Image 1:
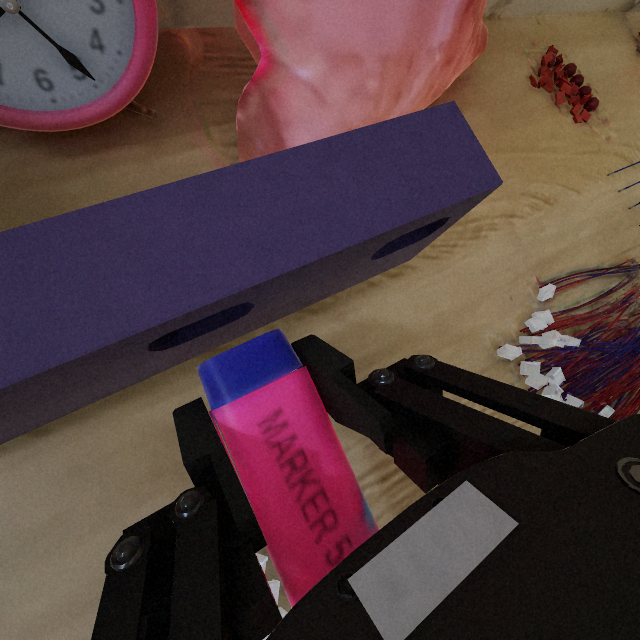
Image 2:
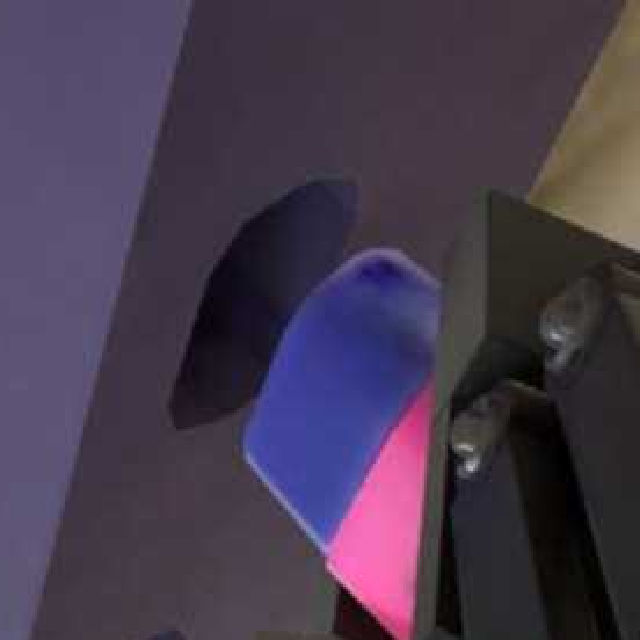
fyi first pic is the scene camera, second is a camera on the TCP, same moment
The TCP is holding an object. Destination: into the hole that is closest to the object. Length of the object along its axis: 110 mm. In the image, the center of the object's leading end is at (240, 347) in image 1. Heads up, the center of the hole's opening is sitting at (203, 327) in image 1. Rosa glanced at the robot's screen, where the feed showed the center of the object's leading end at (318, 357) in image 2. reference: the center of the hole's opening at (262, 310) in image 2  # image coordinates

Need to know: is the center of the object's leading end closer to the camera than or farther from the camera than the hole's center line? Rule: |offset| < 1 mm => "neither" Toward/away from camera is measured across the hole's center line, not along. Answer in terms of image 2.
closer

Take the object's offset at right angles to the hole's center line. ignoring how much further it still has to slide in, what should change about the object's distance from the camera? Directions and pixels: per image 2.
make it farther

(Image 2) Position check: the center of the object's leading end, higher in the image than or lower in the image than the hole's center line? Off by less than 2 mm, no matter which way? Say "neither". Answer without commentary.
neither

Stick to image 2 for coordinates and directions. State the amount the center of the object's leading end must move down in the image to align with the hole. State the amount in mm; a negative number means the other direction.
+0.4
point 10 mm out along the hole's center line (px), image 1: (219, 360)
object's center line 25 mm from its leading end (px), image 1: (283, 438)
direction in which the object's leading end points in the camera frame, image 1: [-0.45, -0.89, 0.10]
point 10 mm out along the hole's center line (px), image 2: (339, 386)
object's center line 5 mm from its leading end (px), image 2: (361, 399)
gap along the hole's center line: 9.9 mm
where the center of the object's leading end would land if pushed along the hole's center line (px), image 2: (238, 278)
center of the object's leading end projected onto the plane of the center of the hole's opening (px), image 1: (224, 313)
